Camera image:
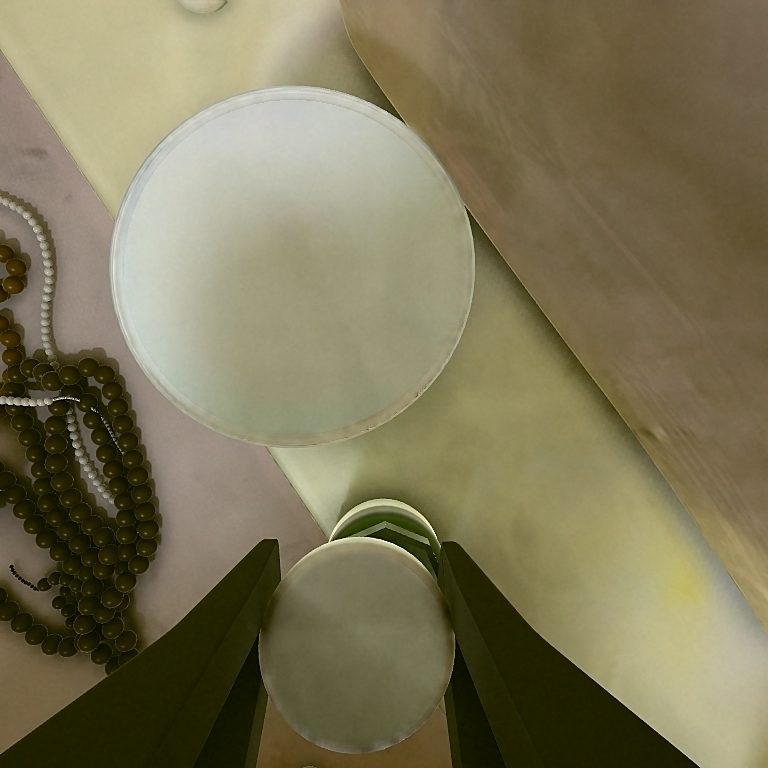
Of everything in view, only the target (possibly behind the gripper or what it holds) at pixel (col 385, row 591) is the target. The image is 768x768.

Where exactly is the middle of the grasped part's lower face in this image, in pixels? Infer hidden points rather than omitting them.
[358, 631]
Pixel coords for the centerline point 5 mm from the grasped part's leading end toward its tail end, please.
[357, 639]
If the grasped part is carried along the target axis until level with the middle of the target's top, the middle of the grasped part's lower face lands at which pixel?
[360, 590]
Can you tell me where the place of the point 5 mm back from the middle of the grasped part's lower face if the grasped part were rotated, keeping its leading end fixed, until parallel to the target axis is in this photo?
[357, 644]
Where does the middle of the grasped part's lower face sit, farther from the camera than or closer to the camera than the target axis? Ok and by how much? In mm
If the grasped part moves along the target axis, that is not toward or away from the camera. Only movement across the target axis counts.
Closer, 0.4 mm
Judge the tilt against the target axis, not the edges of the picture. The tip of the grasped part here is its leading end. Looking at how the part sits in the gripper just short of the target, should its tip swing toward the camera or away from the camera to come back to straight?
Its tip should swing 9° toward the camera.
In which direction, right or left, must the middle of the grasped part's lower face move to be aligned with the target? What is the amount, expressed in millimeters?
Right, 5.5 mm
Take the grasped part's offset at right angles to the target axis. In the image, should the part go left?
No
